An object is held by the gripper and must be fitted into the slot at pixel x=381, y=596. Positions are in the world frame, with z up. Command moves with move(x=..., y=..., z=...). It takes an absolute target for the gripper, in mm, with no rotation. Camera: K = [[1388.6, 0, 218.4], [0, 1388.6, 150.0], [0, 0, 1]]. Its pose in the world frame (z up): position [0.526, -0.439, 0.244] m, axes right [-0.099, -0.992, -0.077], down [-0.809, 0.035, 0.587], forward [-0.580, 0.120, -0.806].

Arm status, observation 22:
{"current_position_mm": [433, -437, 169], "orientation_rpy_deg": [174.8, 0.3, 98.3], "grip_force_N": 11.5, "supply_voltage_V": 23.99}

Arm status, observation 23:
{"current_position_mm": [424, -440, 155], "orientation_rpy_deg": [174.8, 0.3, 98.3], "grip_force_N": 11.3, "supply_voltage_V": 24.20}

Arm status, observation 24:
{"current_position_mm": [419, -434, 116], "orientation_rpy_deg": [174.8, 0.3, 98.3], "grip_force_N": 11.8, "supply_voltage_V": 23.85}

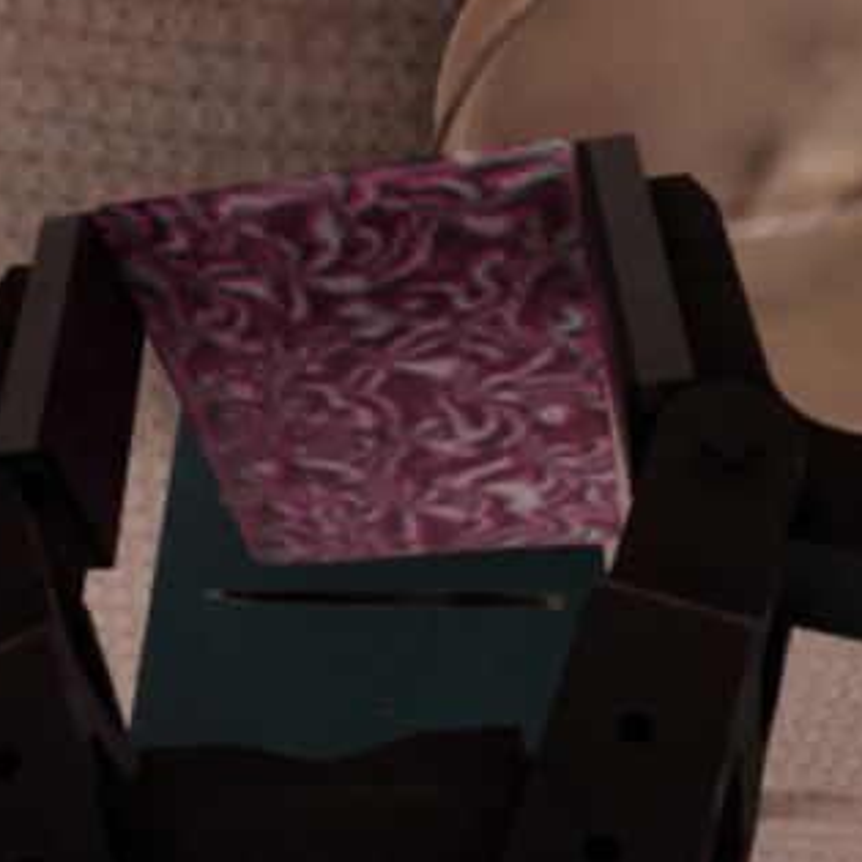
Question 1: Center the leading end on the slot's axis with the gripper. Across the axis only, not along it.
move(x=419, y=-425, z=95)
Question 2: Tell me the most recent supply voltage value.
23.85 V
